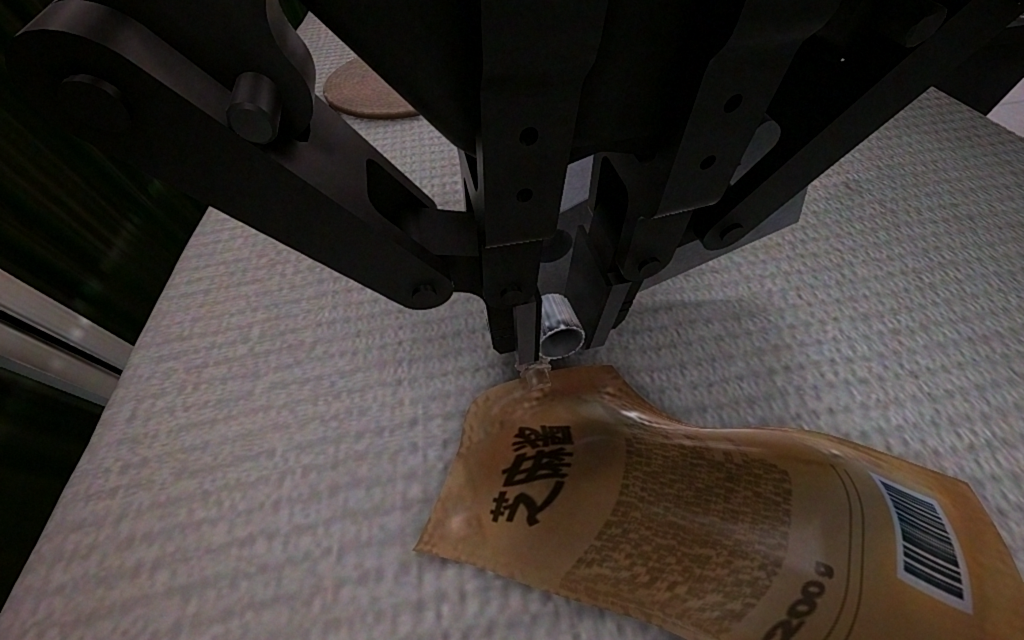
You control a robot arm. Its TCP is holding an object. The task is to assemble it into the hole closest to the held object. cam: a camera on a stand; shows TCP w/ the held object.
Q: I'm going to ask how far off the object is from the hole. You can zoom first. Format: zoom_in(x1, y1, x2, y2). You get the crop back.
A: zoom_in(420, 170, 630, 380)
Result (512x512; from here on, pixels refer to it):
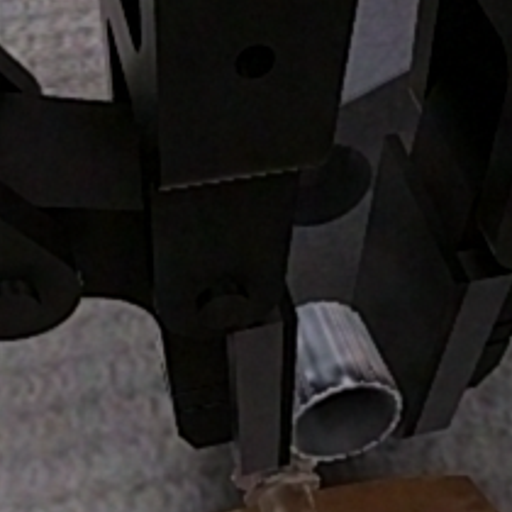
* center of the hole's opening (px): [320, 187]
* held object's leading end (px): [309, 338]
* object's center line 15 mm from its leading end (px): [342, 419]
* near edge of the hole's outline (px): [307, 149]
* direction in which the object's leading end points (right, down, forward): [-0.23, -0.72, 0.66]
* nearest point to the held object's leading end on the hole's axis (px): [372, 318]
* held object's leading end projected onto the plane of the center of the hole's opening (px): [264, 206]

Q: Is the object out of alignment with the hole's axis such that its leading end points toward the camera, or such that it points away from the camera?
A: away

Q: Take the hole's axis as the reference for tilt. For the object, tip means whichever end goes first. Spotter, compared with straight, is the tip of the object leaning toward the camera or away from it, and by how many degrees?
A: Away from the camera, 6°

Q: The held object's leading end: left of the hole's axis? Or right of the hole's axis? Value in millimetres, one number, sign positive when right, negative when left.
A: -9.2

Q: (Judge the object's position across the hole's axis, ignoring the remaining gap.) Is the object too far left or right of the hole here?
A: left
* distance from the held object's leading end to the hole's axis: 9.2 mm
